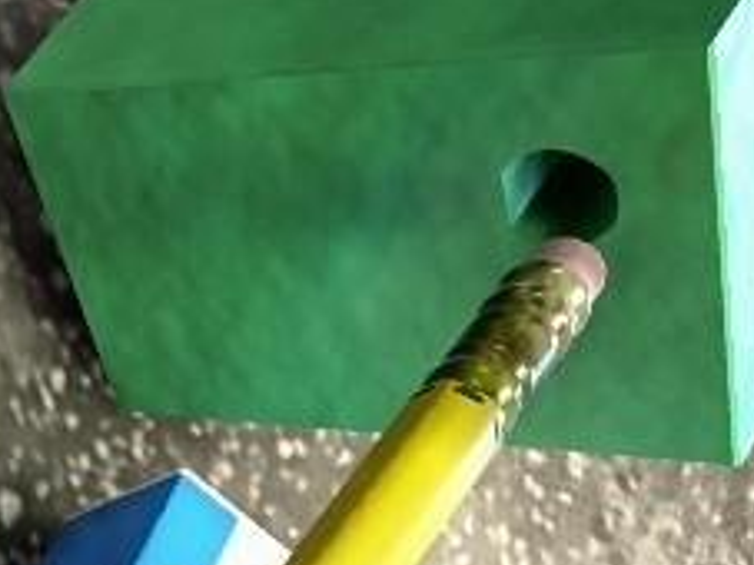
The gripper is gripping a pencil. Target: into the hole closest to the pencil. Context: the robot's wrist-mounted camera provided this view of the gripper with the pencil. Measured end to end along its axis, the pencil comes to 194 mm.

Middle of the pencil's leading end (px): (568, 266)
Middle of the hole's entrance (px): (555, 200)
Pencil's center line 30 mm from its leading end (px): (393, 503)
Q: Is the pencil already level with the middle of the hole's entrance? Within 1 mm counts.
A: No
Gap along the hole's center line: 5.2 mm
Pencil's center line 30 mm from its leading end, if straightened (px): (390, 530)
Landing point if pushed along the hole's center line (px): (597, 224)
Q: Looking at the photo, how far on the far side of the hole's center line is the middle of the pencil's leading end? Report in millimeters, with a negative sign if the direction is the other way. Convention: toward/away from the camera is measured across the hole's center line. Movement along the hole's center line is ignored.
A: +0.3
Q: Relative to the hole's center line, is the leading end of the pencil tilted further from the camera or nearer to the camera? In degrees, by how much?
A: Further, 5°
